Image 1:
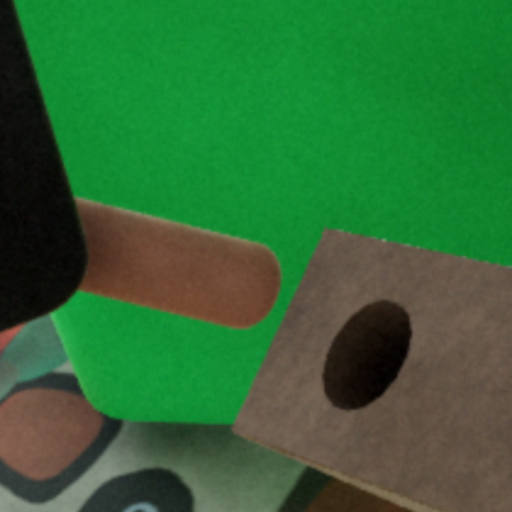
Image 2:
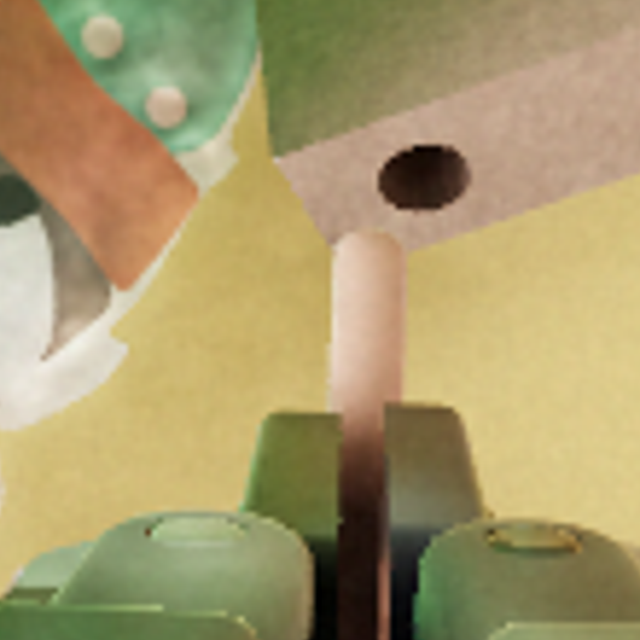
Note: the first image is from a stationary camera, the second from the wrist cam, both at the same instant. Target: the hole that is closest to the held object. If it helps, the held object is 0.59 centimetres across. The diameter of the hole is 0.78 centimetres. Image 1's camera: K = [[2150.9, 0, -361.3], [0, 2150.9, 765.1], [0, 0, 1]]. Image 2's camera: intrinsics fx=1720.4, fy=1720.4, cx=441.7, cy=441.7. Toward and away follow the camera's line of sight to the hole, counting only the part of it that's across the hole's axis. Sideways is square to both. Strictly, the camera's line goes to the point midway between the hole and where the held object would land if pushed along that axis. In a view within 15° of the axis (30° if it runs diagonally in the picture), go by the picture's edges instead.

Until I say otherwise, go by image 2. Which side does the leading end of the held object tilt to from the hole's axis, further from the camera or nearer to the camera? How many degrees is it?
12° nearer
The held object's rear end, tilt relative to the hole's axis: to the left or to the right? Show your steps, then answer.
Leading end at [372, 238]
30 mm back along its center line: [359, 586]
If it were straight, that would be at [416, 544]
The difference has a component of 66.0 px to the left
At about 13.73 px/mm, that's 66.0 / 13.73 = 4.8 mm
Its rear end leans asin(4.8 / 30) = 9° that way, so its leading end points to the right
=> Left
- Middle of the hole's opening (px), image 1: [366, 355]
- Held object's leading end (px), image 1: [270, 292]
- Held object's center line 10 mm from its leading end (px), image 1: [137, 259]
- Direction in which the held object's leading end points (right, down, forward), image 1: [0.96, 0.18, 0.19]
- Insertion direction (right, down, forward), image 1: [0.87, 0.26, 0.42]
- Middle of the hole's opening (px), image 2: [424, 179]
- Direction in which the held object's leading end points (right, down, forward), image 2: [0.01, -0.91, 0.41]
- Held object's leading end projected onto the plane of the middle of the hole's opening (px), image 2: [364, 186]
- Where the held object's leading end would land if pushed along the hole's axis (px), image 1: [333, 321]
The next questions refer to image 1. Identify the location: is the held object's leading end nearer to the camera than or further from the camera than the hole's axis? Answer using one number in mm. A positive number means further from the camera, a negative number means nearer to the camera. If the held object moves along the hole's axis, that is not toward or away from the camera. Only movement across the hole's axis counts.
5.0
